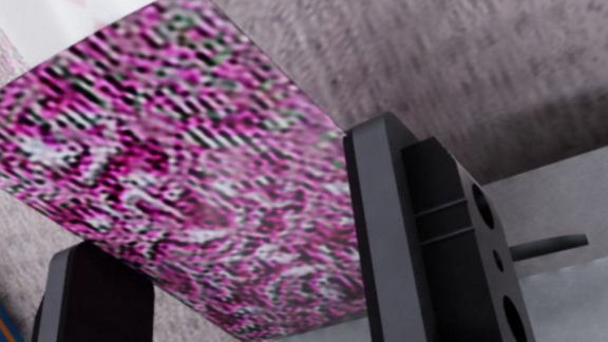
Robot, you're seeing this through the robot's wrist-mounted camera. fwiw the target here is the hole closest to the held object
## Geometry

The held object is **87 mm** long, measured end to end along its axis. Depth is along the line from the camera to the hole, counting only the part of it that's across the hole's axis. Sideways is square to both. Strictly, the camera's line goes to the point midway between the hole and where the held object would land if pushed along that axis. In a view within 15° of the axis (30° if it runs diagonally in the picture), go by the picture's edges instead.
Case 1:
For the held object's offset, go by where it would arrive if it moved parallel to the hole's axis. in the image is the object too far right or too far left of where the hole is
too far left

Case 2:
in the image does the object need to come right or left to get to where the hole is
right

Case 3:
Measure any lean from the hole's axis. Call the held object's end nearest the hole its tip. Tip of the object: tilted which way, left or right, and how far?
3° to the right

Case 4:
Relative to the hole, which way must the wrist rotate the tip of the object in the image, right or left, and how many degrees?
Left, 3 degrees

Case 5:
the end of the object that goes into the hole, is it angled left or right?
right
